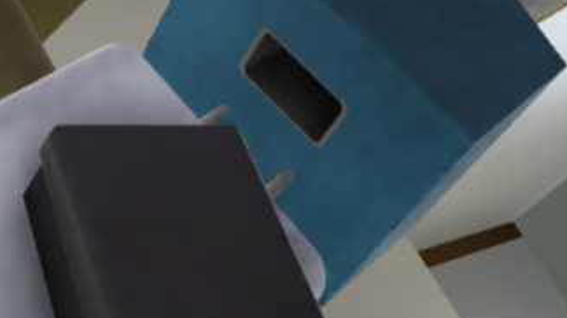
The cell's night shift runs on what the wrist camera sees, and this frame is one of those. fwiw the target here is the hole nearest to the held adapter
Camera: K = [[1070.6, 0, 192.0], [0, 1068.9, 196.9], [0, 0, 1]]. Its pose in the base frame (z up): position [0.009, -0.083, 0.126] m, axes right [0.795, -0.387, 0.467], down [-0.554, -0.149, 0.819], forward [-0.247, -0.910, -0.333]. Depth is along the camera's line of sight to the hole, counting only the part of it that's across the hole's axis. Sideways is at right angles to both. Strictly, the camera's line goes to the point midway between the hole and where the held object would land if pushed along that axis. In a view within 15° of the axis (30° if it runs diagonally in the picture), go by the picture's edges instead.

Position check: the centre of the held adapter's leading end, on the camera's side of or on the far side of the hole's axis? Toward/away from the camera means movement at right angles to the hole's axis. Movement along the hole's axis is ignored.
Camera's side
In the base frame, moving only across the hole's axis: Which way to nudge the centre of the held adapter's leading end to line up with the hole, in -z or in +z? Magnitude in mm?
-z, 5 mm
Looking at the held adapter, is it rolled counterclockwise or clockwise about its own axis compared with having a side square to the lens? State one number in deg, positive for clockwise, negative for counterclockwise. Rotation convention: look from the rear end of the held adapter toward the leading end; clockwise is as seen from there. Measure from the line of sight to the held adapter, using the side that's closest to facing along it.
-14.0
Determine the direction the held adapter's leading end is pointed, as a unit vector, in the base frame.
[0.57, -0.77, -0.28]
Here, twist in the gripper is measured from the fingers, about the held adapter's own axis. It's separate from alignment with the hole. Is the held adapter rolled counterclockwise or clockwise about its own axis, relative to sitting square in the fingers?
Counterclockwise
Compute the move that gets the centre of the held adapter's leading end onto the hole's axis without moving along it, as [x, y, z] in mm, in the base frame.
[-1.3, 0.7, -4.8]
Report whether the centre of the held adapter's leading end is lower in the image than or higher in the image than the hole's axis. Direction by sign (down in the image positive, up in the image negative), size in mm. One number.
+5
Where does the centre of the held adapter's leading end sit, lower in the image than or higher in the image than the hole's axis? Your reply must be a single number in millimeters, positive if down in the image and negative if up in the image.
+5
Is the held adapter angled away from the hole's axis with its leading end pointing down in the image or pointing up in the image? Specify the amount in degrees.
Up, 1.1°
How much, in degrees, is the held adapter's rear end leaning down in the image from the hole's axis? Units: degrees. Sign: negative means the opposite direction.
+1.1
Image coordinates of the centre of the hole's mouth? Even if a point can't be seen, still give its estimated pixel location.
(292, 88)
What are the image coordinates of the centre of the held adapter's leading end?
(251, 150)
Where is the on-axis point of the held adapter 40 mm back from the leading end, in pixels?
(54, 284)
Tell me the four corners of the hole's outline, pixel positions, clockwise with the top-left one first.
(266, 30), (345, 106), (316, 144), (241, 70)
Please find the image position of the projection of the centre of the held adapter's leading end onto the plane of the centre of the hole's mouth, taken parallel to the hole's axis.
(315, 108)
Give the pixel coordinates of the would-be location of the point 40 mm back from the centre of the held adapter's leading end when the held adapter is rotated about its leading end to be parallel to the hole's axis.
(52, 278)
